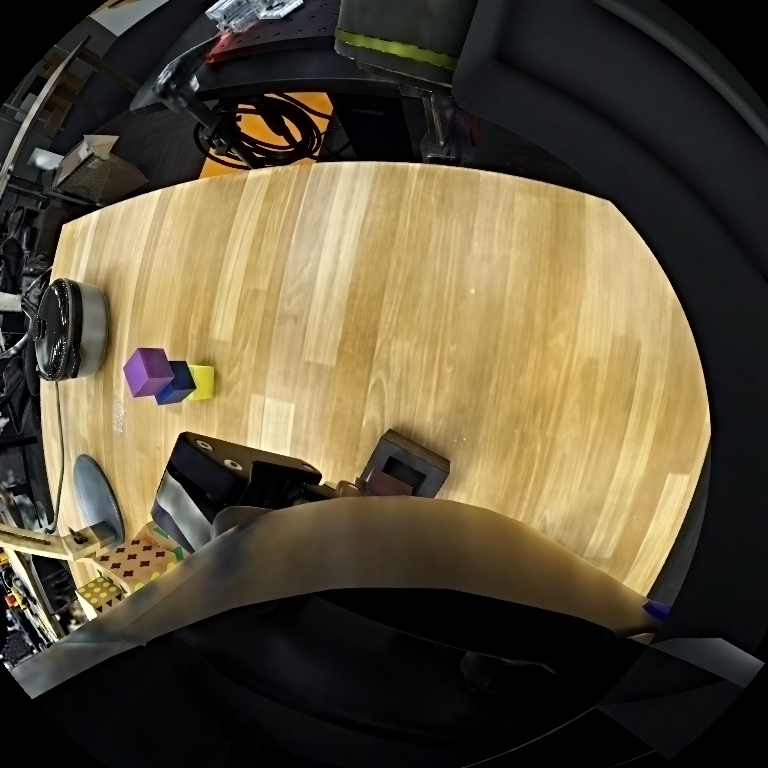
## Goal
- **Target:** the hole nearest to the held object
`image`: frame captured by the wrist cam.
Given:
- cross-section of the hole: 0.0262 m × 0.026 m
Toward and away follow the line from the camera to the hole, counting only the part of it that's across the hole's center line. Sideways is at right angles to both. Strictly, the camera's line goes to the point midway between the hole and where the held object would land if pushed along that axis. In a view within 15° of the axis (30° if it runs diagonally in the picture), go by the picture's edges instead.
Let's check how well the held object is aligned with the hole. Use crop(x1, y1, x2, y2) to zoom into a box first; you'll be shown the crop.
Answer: crop(310, 430, 470, 590)
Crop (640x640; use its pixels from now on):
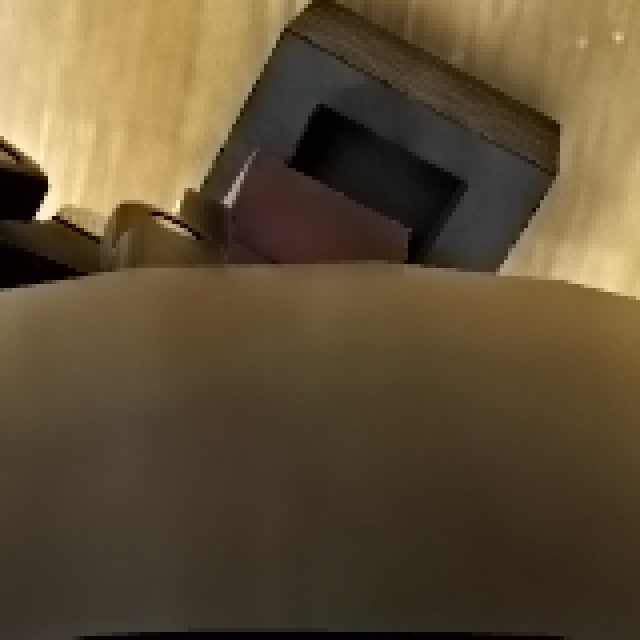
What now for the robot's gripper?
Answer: Tilt the held object's back end 7° left and 5° toward the camera, pivoting on its leading end. Roll it 2° counterclockwise, as seen from its back end. Move the held object 5.2 mm right and 5.1 mm toward the camera. Then slide it straight in.
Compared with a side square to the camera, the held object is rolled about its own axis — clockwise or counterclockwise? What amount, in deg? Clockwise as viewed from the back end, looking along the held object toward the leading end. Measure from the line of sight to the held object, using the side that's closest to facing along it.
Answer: clockwise, 14°
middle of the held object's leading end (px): (293, 252)
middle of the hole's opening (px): (354, 211)
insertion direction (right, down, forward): [0.21, -0.06, 0.98]
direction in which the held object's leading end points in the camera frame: [0.14, -0.19, 0.97]
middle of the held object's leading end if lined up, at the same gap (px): (339, 241)
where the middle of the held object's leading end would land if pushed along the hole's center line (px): (310, 222)
